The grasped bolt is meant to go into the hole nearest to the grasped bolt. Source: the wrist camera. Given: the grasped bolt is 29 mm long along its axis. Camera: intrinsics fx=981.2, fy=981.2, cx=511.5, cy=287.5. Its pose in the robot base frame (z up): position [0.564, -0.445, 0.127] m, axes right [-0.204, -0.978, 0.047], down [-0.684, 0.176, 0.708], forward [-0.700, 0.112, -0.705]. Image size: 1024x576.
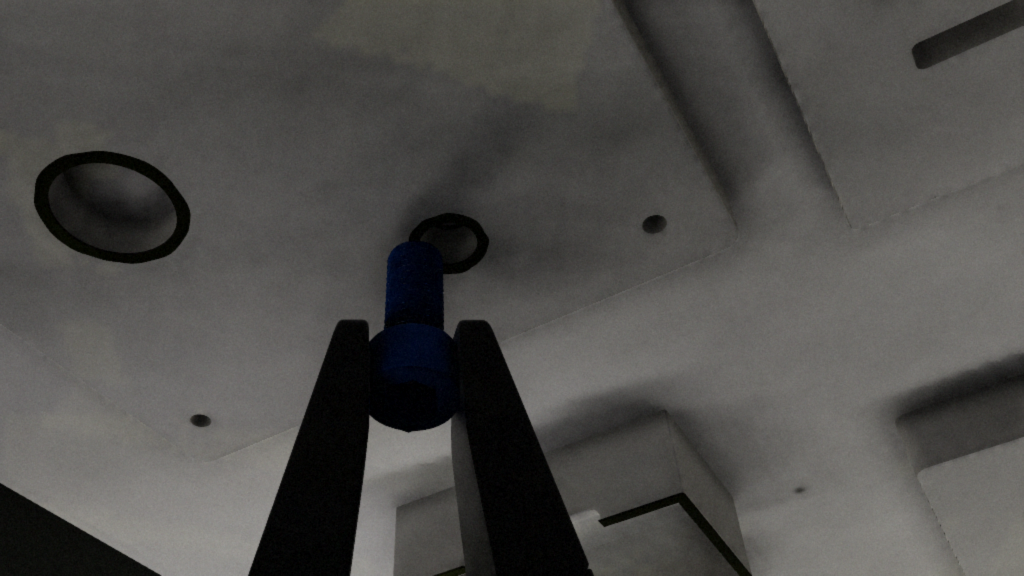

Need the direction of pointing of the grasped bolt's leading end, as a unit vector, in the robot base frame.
[-0.06, 0.02, -1.00]
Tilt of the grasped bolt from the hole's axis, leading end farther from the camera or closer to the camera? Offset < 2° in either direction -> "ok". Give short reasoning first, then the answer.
If it were straight, the grasped bolt would be seen about 43° from end-on
It's seen about 40° from end-on
Its back end leans 43 - 40 = 3° closer to the camera, so its leading end points farther from the camera
=> farther
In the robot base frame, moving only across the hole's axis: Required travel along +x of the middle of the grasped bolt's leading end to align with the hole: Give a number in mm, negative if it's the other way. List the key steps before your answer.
Move right ≈ 5.0 mm, along [-0.27, -0.96, 0.00]
Move farther from the camera ≈ 1.1 mm, along [-0.96, 0.27, 0.00]
x: 5.0 × -0.27 + 1.1 × -0.96 = -2.4 mm
=> -2.4
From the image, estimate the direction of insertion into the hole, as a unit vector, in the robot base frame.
[0.00, 0.00, -1.00]
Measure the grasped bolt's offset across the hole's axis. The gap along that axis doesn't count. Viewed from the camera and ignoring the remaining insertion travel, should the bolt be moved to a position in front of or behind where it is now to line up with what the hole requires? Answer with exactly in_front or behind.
behind
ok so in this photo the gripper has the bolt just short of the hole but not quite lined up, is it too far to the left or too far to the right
too far to the left
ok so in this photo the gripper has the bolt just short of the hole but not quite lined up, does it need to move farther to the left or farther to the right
farther to the right
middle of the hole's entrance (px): (448, 244)
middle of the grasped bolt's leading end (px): (415, 258)
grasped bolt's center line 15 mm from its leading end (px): (413, 327)
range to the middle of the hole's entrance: 15.2 cm
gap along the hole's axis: 4.5 mm
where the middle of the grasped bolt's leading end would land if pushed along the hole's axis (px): (416, 238)
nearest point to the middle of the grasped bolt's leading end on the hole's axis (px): (448, 264)
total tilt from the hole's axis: 4°
